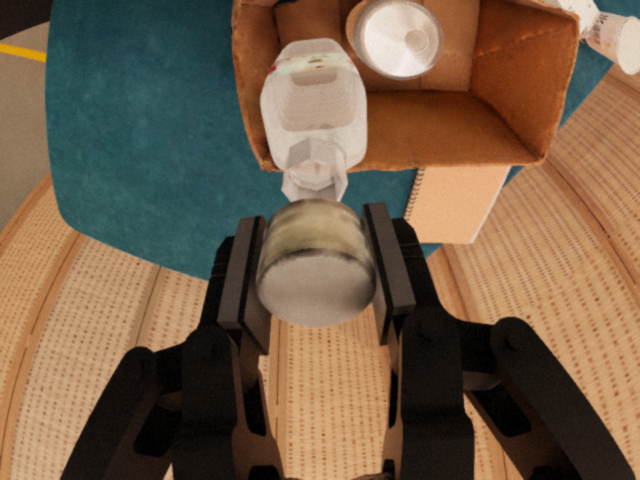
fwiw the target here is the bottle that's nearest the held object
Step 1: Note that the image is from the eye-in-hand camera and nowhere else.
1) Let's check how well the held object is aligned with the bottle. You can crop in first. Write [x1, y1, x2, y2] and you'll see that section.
[190, 60, 470, 340]
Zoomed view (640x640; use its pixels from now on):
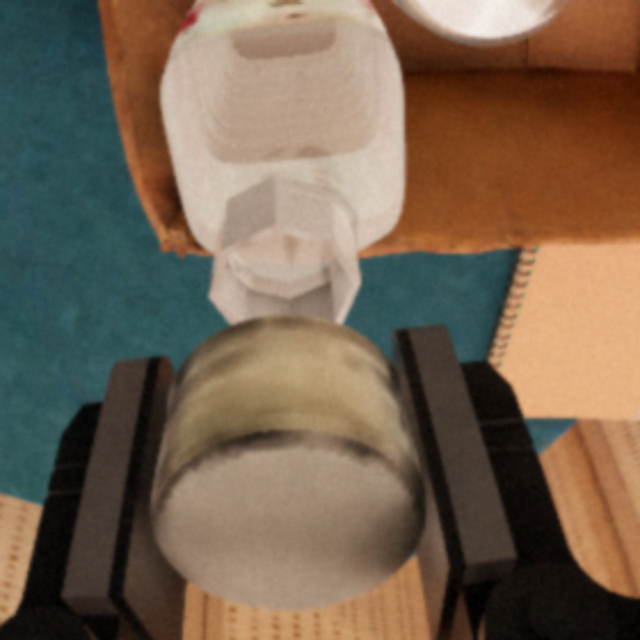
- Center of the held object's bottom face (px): (286, 418)
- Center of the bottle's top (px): (284, 289)
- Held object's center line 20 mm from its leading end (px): (289, 528)
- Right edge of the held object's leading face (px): (405, 414)
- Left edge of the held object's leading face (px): (168, 421)
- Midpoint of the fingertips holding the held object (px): (287, 421)
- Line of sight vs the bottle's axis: 36.8°
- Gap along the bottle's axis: 31.9 mm
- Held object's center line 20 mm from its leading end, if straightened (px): (290, 546)
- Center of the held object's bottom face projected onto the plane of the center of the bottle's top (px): (282, 278)

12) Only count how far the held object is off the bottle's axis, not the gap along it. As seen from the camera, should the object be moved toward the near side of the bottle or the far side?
far

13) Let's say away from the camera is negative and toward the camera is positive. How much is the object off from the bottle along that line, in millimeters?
+2.4 mm

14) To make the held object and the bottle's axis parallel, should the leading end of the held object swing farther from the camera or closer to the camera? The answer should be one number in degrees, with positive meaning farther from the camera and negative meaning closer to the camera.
-9.5

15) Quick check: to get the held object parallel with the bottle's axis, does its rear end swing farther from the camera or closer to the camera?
Farther

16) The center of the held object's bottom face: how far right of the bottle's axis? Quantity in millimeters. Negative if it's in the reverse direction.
-0.2

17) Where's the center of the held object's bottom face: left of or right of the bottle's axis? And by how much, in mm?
Left, 0.2 mm
